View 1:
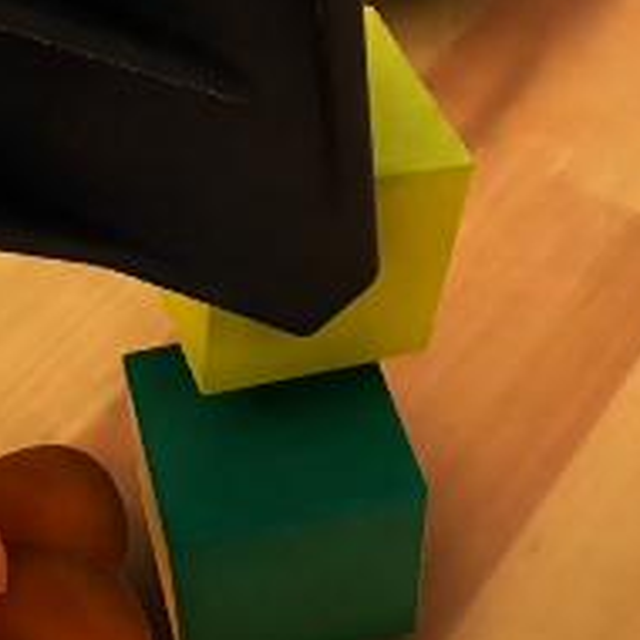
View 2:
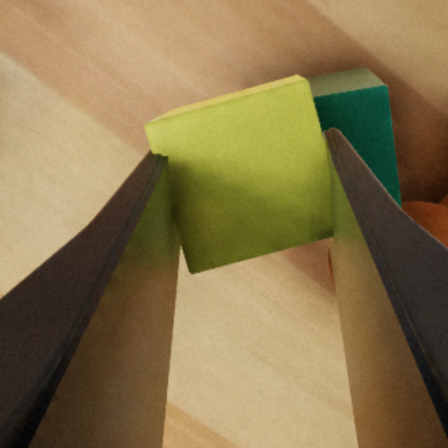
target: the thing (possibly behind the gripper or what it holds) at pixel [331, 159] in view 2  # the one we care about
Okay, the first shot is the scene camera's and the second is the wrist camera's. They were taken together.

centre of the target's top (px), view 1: (269, 418)
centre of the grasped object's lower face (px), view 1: (275, 287)
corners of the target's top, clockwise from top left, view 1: (119, 351), (358, 304), (432, 492), (166, 550)
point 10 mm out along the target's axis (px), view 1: (267, 360)
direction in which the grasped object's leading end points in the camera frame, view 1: [-0.11, 0.68, 0.72]
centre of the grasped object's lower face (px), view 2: (251, 154)
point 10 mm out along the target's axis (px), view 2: (336, 173)
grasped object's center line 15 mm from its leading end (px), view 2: (249, 166)
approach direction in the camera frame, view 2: [-0.01, -0.28, 0.96]
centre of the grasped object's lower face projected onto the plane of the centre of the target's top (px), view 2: (251, 150)
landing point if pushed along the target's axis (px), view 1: (276, 305)
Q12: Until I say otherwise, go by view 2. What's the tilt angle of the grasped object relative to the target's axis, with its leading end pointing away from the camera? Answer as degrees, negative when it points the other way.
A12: 7
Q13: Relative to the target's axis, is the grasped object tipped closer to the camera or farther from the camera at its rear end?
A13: closer
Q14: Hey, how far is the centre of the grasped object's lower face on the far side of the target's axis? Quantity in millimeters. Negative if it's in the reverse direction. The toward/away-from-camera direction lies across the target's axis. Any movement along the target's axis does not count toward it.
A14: -4.8
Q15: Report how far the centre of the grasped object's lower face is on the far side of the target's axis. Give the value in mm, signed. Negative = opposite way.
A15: -4.8
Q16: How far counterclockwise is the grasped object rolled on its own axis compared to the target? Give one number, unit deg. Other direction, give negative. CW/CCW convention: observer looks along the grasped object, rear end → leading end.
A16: 6
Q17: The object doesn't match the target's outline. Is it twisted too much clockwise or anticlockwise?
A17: anticlockwise
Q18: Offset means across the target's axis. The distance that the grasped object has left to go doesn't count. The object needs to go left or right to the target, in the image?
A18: Right
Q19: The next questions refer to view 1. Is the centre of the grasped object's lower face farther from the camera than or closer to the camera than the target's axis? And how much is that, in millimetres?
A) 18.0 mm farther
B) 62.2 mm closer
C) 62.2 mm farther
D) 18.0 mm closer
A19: A
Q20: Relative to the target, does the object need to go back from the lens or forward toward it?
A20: Forward toward the lens, 18.0 mm.
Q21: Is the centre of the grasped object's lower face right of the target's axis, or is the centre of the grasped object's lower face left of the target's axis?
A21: right
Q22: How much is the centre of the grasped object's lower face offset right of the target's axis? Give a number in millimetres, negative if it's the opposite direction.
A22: 1.3
